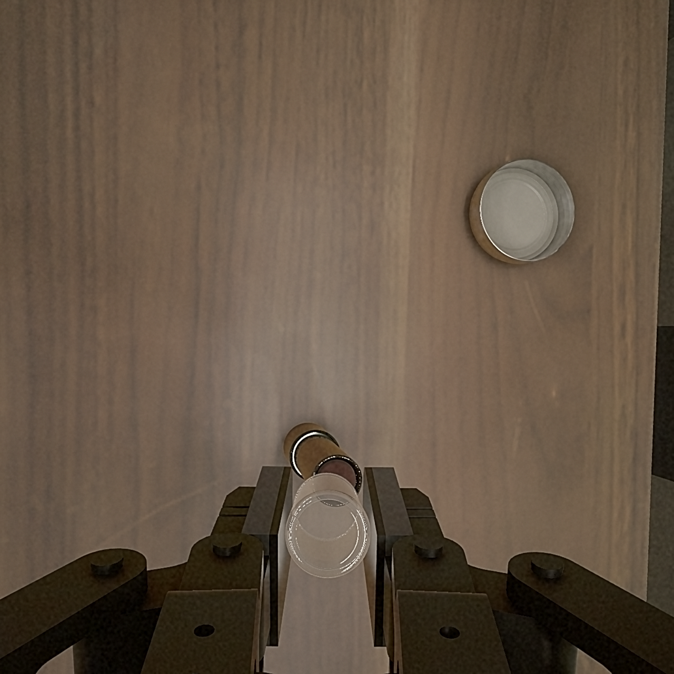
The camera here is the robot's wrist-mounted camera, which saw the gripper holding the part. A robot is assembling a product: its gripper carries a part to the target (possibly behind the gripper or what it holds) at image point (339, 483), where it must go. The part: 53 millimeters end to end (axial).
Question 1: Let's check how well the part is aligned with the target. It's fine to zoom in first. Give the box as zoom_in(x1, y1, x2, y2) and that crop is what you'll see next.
zoom_in(270, 460, 390, 580)
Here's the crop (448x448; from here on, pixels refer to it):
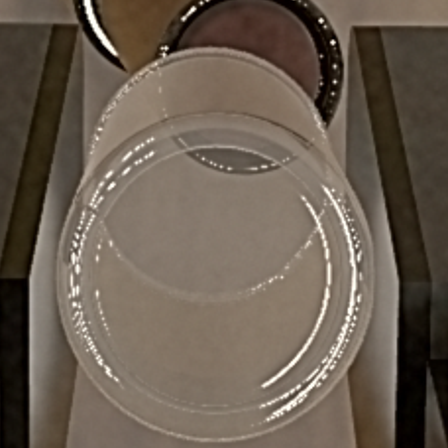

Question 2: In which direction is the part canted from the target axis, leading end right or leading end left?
Right
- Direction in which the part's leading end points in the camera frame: [-0.02, 0.14, 0.99]
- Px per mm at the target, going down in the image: 13.3
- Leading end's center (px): (209, 171)

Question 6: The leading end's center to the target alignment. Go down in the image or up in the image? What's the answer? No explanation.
Up

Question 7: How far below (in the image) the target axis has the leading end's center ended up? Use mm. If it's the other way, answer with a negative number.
5.6
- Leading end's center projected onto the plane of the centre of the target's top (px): (204, 163)

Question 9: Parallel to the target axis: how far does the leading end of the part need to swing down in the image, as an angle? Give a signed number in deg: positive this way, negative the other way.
-9
